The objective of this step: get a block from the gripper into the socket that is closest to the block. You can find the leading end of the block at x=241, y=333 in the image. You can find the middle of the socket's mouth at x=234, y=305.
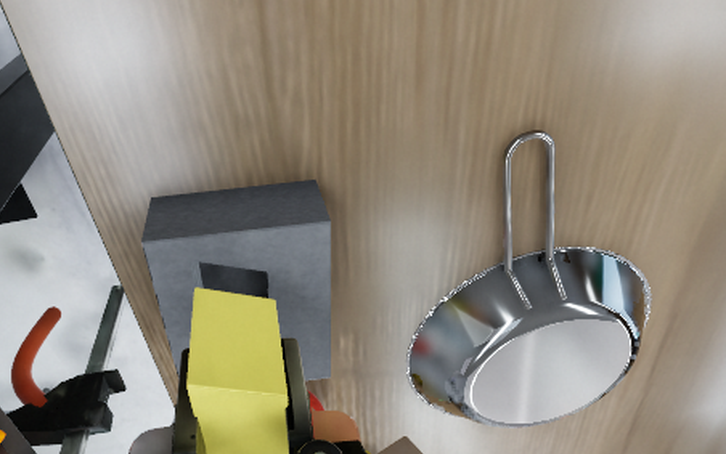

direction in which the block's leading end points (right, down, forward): [-0.06, -0.55, 0.83]
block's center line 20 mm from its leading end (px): x=242, y=378
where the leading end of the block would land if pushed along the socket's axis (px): x=238, y=290
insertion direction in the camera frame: [-0.08, -0.56, 0.83]
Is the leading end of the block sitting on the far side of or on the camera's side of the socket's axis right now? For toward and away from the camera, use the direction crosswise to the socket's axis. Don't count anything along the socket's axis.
camera's side
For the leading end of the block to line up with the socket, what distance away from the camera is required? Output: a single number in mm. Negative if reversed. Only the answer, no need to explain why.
8.1
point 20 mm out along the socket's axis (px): x=236, y=342
